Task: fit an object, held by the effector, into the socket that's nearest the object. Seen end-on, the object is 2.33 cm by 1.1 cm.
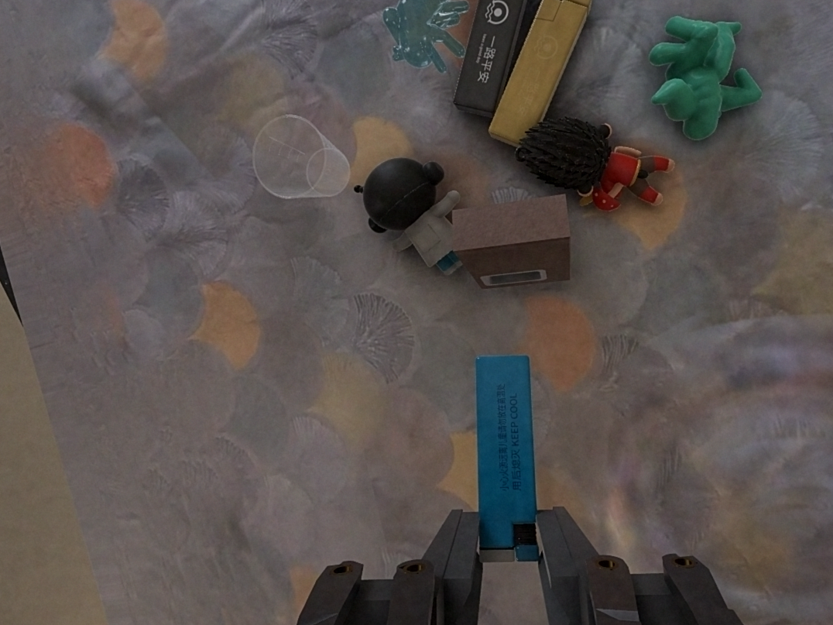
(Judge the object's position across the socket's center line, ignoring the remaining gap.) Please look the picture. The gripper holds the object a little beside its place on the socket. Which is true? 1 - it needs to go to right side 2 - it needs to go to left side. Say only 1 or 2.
1
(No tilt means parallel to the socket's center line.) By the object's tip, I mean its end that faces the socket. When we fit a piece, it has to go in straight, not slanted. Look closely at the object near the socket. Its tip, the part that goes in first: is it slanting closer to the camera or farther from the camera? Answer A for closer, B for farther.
A
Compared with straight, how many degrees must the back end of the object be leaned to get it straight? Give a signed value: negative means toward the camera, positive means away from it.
-5°
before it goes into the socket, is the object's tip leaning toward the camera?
yes
